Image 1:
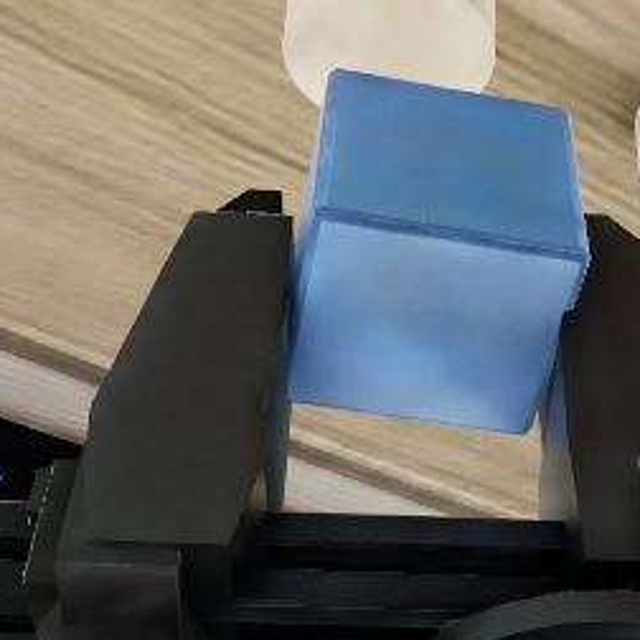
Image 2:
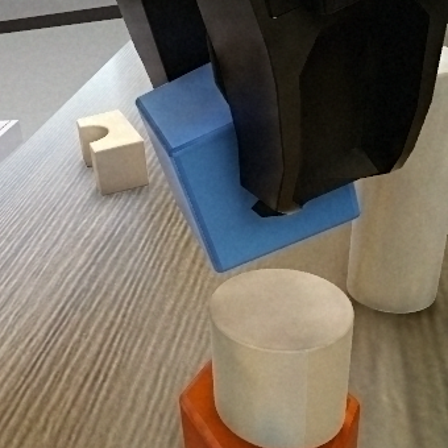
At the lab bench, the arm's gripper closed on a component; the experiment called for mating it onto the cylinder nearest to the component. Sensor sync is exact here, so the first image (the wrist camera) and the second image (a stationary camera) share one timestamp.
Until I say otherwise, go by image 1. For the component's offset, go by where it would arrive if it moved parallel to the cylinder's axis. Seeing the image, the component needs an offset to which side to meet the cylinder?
The left
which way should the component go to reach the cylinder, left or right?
left
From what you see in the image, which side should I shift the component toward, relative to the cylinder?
The left
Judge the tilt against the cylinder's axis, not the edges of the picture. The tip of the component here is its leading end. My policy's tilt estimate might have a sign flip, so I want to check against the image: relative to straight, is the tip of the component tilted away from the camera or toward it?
The tip is tilted away from the camera.
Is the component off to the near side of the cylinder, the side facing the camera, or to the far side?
near
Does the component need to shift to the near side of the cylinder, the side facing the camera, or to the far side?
far
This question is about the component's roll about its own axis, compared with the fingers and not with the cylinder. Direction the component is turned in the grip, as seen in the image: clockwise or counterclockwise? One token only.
clockwise
